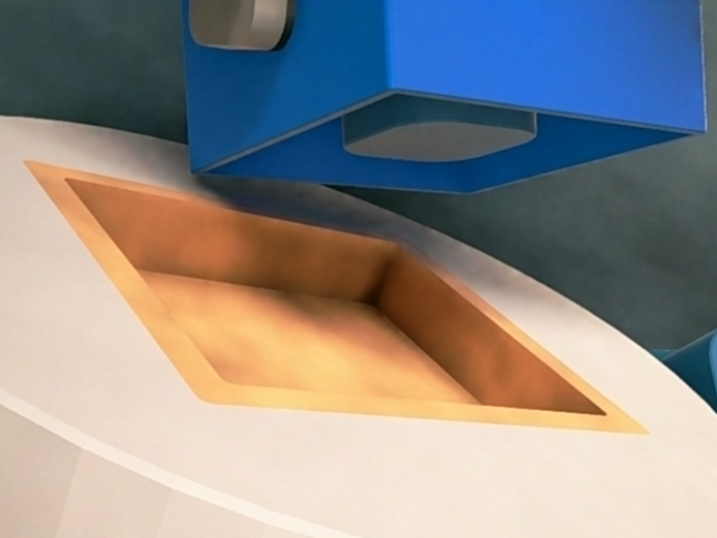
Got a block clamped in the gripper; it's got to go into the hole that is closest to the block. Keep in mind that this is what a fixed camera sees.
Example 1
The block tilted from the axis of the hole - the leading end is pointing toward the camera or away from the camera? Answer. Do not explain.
Toward
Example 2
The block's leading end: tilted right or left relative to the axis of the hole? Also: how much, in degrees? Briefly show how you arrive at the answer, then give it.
Leading end at (440, 154)
20 mm back along its center line: (434, 34)
If it were straight, that would be at (485, 37)
The difference has a component of 49.2 px left
At about 6.14 px/mm, that's 49.2 / 6.14 = 8.0 mm
Its back end leans asin(8.0 / 20) = 24° that way, so its leading end points right
Answer: Right, 24°
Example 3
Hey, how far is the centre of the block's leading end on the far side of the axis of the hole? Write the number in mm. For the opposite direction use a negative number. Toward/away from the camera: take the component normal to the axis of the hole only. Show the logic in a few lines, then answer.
Leading end at (440, 154), hole at (333, 295)
Gap along the axis ≈ 20.7 mm
Pushed straight in, it lands at (396, 266)
Its miss has a component of 49.2 px away from the camera
Scale that way ≈ 1.73 px/mm
Offset = 49.2 / 1.73 = 28.4 mm
Answer: 28.4
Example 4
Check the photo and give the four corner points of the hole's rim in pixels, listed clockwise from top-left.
(61, 176), (396, 242), (610, 416), (225, 383)
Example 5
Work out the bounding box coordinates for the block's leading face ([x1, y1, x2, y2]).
[187, 88, 710, 195]
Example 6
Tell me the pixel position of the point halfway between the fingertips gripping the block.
(422, 65)
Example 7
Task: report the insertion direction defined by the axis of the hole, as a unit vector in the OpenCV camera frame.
[-0.36, 0.86, 0.35]
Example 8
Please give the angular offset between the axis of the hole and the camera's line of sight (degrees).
72°
